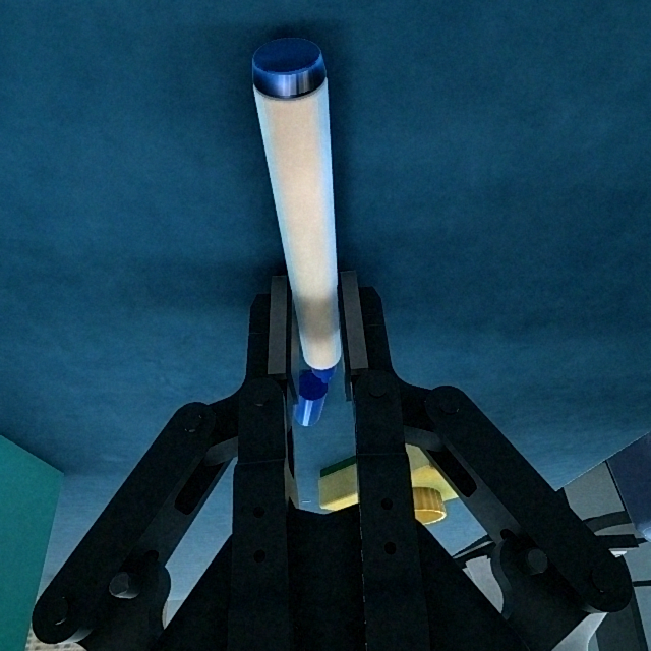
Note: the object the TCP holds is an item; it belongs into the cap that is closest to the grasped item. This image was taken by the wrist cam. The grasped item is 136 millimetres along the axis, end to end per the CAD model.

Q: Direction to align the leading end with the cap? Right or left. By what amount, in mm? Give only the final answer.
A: 5.2 mm left

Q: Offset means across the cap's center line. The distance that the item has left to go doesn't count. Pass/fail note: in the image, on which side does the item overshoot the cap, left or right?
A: Right

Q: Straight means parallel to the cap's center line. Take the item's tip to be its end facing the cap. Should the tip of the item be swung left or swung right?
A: It should be swung left.

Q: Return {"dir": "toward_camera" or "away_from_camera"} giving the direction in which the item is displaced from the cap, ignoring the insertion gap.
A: {"dir": "away_from_camera"}

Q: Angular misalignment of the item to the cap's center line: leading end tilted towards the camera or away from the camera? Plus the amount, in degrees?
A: 3° away

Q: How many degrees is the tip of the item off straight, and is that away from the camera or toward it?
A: 3°, away from the camera
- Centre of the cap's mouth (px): (312, 385)
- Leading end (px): (325, 379)
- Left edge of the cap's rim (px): (297, 383)
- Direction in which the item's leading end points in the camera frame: [0.05, 0.55, 0.83]
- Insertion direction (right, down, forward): [-0.10, 0.57, 0.81]
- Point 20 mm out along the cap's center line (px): (315, 363)
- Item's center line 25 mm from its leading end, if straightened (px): (331, 348)
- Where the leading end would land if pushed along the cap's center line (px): (323, 386)
